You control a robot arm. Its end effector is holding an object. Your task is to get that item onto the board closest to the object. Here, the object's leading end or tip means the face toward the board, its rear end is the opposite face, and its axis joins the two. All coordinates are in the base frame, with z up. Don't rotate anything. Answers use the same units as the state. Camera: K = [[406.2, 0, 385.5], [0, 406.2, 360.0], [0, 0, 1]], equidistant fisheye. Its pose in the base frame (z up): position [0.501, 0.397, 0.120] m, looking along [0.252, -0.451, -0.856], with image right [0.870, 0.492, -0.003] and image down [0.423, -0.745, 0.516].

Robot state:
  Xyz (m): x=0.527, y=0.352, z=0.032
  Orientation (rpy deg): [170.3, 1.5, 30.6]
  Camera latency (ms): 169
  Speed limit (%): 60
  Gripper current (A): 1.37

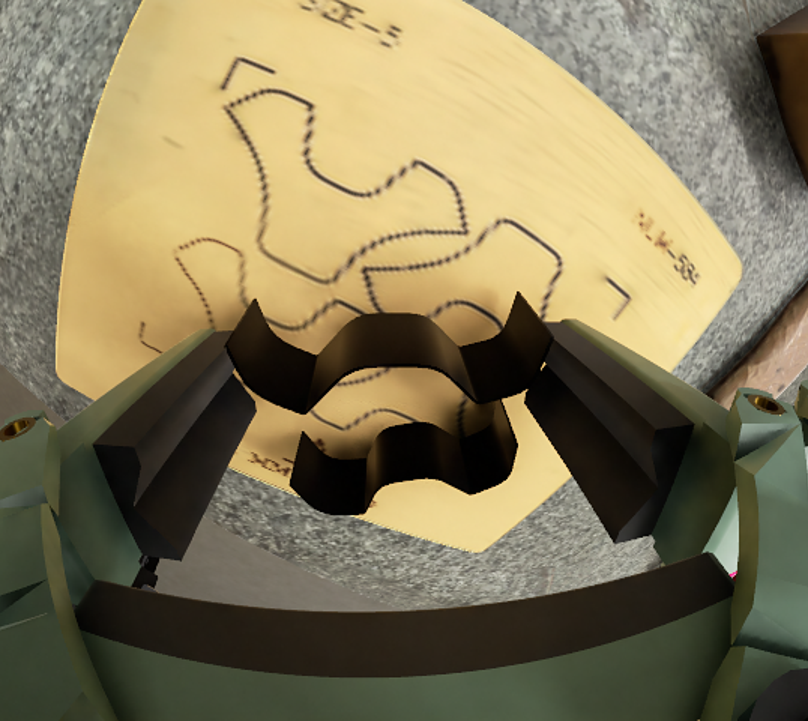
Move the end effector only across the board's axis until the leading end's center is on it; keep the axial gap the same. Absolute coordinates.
x=0.525, y=0.350, z=0.032
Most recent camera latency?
169 ms
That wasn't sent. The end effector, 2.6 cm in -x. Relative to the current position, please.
x=-0.026, y=0.000, z=0.000
